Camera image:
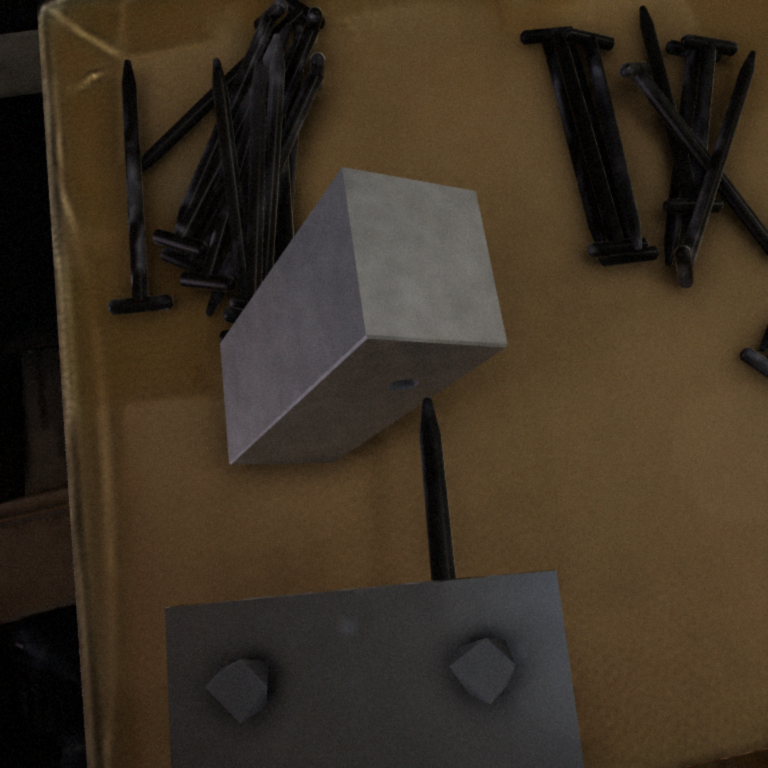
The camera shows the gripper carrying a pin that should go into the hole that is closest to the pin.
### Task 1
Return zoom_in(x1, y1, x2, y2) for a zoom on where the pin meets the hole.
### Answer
zoom_in(290, 340, 480, 530)
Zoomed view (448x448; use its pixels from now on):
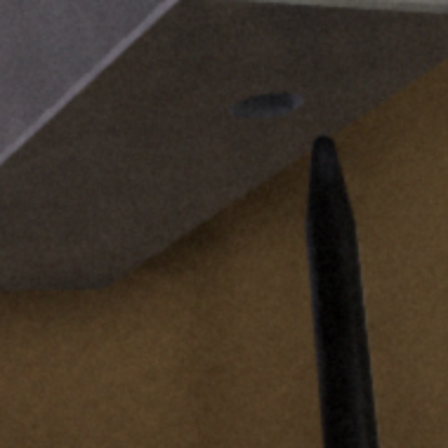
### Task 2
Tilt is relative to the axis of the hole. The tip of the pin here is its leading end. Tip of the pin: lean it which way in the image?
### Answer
Left
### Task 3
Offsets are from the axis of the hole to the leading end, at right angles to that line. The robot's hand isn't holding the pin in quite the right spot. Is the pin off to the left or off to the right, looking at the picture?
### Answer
It's off to the right.
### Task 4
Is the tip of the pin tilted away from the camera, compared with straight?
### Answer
Yes
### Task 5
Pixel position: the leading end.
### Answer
(322, 137)
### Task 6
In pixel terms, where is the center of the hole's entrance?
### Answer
(266, 106)
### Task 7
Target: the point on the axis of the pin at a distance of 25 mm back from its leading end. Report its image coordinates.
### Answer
(347, 400)
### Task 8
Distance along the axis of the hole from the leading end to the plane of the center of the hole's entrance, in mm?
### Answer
3.7 mm
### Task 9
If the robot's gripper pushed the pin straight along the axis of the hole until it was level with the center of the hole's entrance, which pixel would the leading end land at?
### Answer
(316, 99)
